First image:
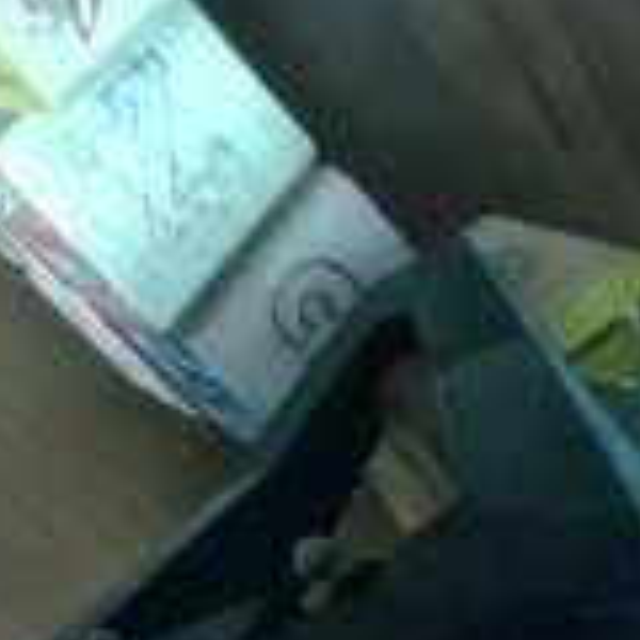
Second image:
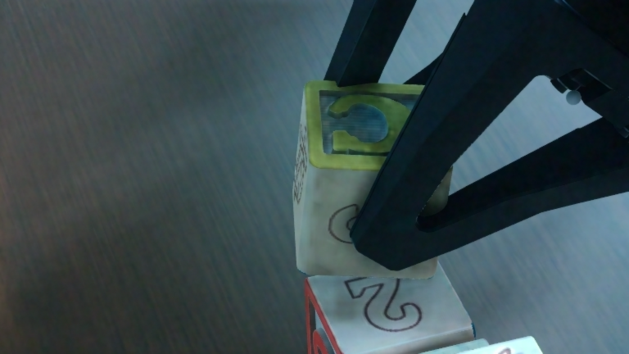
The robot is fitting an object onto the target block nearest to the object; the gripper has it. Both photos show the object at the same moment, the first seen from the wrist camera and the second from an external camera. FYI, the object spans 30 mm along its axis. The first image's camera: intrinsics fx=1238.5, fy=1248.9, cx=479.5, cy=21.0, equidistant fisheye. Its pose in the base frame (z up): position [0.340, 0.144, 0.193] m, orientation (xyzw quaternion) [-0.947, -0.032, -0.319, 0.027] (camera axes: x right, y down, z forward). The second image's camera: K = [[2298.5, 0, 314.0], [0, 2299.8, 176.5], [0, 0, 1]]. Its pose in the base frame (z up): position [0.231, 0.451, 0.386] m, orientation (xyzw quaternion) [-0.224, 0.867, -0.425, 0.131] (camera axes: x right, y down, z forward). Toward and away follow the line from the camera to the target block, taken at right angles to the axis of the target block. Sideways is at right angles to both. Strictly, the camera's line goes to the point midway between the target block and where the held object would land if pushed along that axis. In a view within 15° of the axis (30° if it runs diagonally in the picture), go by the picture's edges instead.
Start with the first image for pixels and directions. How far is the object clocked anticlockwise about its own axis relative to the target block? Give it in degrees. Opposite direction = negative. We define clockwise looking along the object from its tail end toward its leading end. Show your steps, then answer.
Across its leading end, its midline runs from (353, 448) to (544, 306)
Matched to the target block, that would run from (370, 470) to (530, 284)
So it's rolled about 14° clockwise
So: -14
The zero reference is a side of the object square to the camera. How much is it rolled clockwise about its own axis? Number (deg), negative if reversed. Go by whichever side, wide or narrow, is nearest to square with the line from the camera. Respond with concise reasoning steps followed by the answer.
Across its leading end, its midline runs from (353, 448) to (544, 306)
Square to the camera, that would run from (395, 486) to (508, 266)
So it's rolled about 30° clockwise
So: 30
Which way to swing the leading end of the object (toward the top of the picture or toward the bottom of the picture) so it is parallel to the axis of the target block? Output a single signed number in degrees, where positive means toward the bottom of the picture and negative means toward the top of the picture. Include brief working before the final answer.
Leading end at (452, 376)
10 mm back along its center line: (494, 398)
If it were straight, that would be at (503, 393)
The difference has a component of 7.0 px toward the bottom of the picture
At about 8.75 px/mm, that's 7.0 / 8.75 = 0.8 mm
Its tail end leans asin(0.8 / 10) = 5° that way, so its leading end points toward the top of the picture
So: 5
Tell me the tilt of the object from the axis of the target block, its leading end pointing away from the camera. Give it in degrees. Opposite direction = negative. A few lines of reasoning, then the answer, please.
If it were straight, the object would be seen about 38° from end-on
It's seen about 33° from end-on
Its tail end leans 38 - 33 = 5° nearer to the camera, so its leading end points further from the camera
So: 5
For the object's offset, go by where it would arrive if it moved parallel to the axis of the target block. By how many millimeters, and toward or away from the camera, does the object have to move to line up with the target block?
8.7 mm toward the camera.
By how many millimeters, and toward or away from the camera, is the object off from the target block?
8.7 mm away from the camera.
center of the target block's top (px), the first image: (338, 334)
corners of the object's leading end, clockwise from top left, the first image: (293, 347), (496, 206), (589, 398), (408, 540)
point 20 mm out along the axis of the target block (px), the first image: (430, 365)
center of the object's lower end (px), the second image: (362, 233)
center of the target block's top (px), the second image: (388, 300)
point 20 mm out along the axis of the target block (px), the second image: (386, 228)
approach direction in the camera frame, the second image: [0.04, 0.80, 0.60]
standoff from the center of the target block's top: 13.4 mm
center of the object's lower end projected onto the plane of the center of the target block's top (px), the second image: (364, 280)
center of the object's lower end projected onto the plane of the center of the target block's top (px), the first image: (390, 355)
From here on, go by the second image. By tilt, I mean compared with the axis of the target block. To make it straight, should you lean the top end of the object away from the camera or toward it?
away
